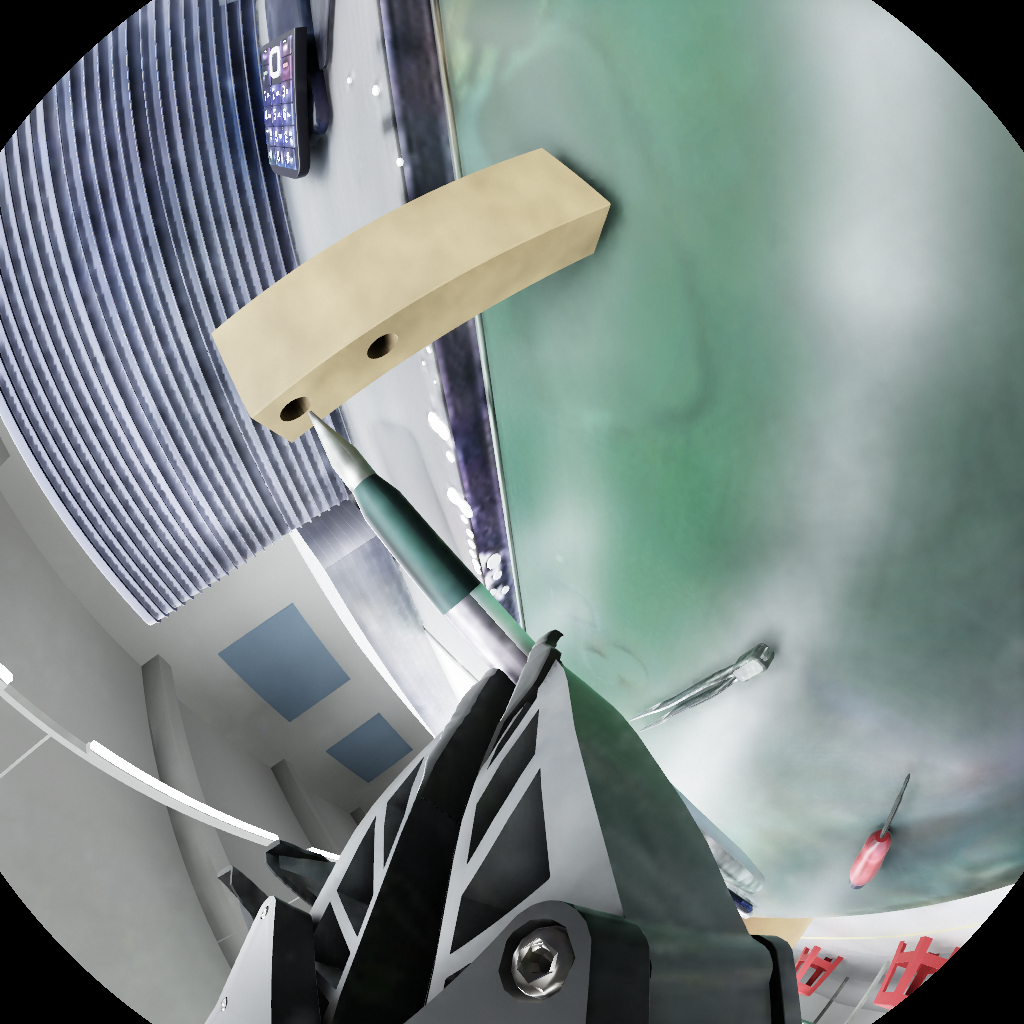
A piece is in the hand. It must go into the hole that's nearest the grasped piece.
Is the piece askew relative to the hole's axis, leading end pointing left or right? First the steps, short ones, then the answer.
Leading end at (309, 412)
50 mm back along its center line: (448, 583)
If it were straight, that would be at (431, 596)
The difference has a component of 20.8 px right
At about 4.79 px/mm, that's 20.8 / 4.79 = 4.3 mm
Its tail end leans asin(4.3 / 50) = 5° that way, so its leading end points left
=> left
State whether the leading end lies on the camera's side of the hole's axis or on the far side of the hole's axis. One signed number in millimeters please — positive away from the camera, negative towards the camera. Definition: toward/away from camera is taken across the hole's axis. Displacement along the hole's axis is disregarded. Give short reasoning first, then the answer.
Leading end at (309, 412), hole at (295, 409)
Gap along the axis ≈ 3.9 mm
Pushed straight in, it lands at (302, 400)
Its miss has a component of 3.9 px towards the camera
Scale that way ≈ 2.12 px/mm
Offset = 3.9 / 2.12 = 1.8 mm
=> -1.8
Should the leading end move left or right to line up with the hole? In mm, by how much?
left, 2.5 mm
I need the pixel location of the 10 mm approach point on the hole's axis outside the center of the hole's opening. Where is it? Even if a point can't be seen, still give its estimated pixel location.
(314, 441)
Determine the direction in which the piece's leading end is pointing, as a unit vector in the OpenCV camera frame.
[-0.66, -0.75, 0.04]
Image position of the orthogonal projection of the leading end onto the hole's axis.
(302, 421)
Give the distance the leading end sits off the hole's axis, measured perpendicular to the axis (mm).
3.1 mm
